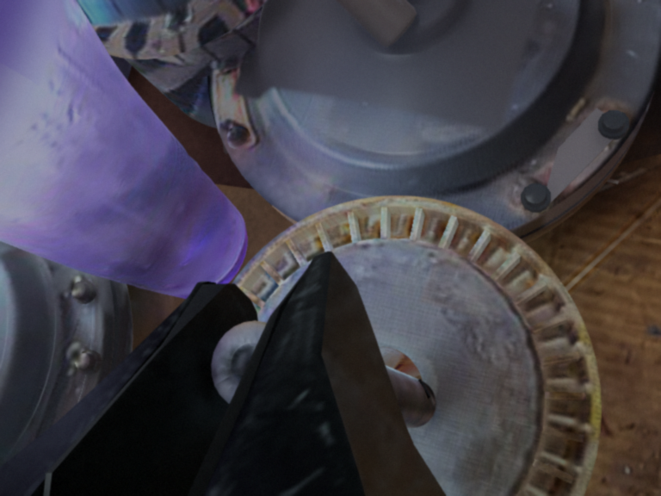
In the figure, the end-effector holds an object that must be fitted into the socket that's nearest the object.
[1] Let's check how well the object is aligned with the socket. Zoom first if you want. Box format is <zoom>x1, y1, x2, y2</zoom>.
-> <zoom>230, 226, 500, 496</zoom>
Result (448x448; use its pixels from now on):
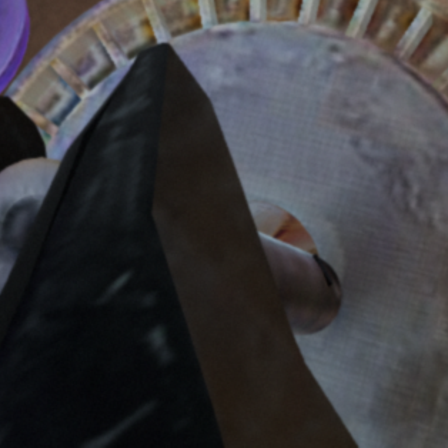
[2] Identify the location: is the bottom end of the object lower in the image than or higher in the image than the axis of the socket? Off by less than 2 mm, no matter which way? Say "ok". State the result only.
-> lower
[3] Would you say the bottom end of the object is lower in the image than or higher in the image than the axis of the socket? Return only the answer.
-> lower
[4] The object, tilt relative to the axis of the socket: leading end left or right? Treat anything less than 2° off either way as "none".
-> none
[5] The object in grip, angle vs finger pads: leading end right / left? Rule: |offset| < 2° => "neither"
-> neither
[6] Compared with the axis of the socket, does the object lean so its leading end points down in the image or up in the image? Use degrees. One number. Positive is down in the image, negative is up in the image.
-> -1.0
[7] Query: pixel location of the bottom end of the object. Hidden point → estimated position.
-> (302, 293)
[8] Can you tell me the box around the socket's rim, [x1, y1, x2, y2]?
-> [176, 200, 321, 350]
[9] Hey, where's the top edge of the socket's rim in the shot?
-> (246, 199)
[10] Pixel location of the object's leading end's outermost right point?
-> (342, 293)
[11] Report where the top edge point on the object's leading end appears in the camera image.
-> (300, 253)
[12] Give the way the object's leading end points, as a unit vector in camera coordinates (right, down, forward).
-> [0.29, 0.25, 0.92]
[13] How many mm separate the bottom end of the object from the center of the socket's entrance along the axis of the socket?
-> Can't tell exactly when looking along the axis: probably 2 to 25 mm. A look from the side would settle it.
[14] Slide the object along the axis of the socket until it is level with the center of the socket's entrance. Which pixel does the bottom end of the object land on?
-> (311, 296)
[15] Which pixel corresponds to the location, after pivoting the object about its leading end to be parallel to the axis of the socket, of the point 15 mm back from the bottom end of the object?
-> (284, 288)
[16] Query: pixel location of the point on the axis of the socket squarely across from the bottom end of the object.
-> (236, 270)
